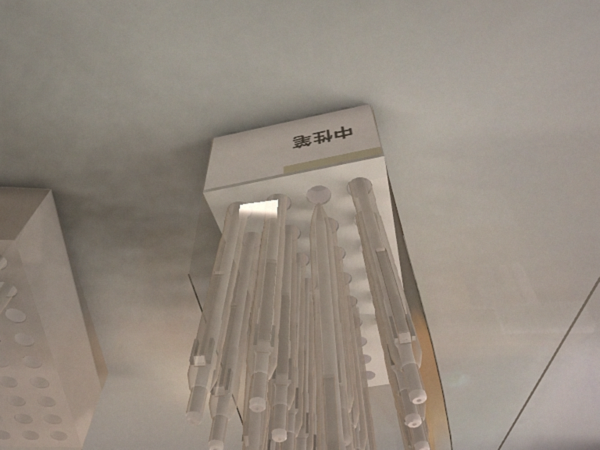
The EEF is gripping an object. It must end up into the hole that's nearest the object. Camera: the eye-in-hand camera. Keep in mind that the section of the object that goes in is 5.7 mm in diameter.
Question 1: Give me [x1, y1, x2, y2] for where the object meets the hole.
[260, 160, 360, 260]
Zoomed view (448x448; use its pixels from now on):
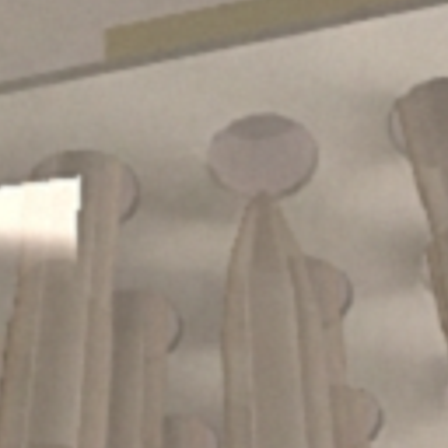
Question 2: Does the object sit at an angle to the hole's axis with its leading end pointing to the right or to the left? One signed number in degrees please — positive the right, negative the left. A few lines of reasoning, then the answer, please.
Leading end at [261, 190]
20 mm back along its center line: [272, 339]
If it were straight, that would be at [273, 336]
The difference has a component of 1.7 px to the left
At about 11.55 px/mm, that's 1.7 / 11.55 = 0.1 mm
Its rear end leans asin(0.1 / 20) = 0° that way
Answer: 0
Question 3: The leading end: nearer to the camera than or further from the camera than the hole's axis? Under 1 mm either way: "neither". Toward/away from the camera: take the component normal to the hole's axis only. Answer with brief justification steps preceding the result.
Leading end at [261, 190], hole at [262, 158]
Gap along the axis ≈ 1.4 mm
Pushed straight in, it lands at [261, 181]
Its miss has a component of 22.4 px further from the camera
Scale that way ≈ 8.36 px/mm
Offset = 22.4 / 8.36 = 2.7 mm
Answer: further
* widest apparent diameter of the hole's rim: 104 px
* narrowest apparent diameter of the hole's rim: 81 px
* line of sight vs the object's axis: 40°
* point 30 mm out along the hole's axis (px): [280, 383]
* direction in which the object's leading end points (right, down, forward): [-0.02, -0.68, 0.73]
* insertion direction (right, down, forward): [-0.02, -0.67, 0.75]
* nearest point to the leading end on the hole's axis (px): [263, 168]
